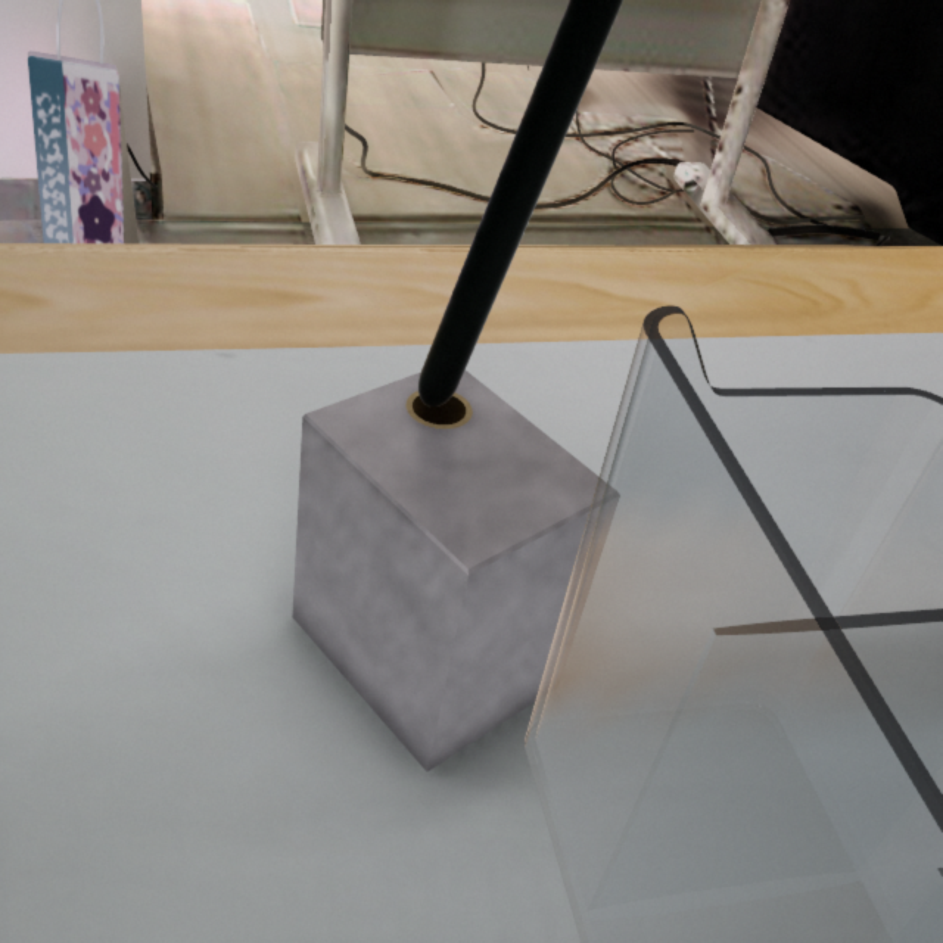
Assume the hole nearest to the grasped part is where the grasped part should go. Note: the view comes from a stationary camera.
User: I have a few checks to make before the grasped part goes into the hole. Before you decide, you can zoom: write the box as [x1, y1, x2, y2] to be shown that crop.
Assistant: [350, 290, 520, 460]
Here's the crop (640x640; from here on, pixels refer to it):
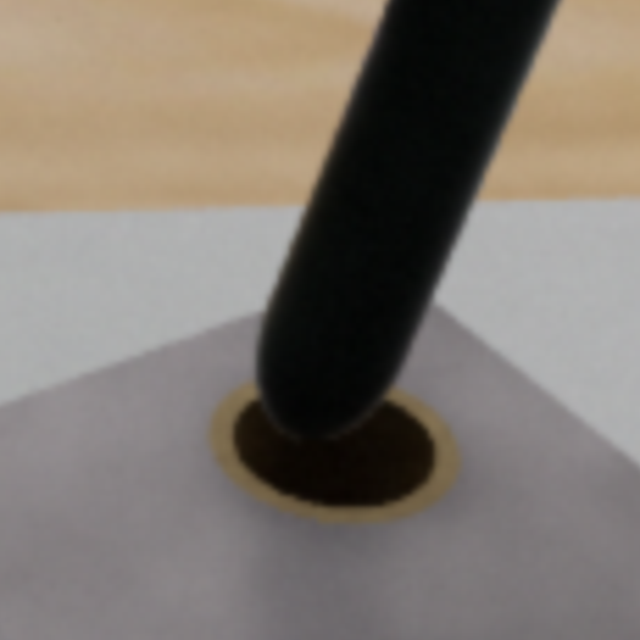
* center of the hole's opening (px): (334, 444)
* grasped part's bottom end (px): (295, 430)
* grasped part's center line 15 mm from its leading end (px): (393, 194)
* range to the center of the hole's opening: 19.8 cm
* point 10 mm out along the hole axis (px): (360, 284)
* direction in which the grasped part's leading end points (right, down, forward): [-0.34, 0.73, 0.59]
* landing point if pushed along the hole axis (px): (294, 437)
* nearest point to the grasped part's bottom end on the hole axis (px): (335, 437)
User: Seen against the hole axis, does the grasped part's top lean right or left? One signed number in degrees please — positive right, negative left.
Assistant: +11
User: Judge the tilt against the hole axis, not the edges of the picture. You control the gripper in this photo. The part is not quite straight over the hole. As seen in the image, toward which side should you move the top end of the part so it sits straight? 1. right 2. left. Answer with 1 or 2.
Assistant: 2
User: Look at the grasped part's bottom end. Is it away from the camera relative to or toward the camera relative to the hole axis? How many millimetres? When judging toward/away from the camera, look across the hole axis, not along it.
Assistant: 0.1 mm away
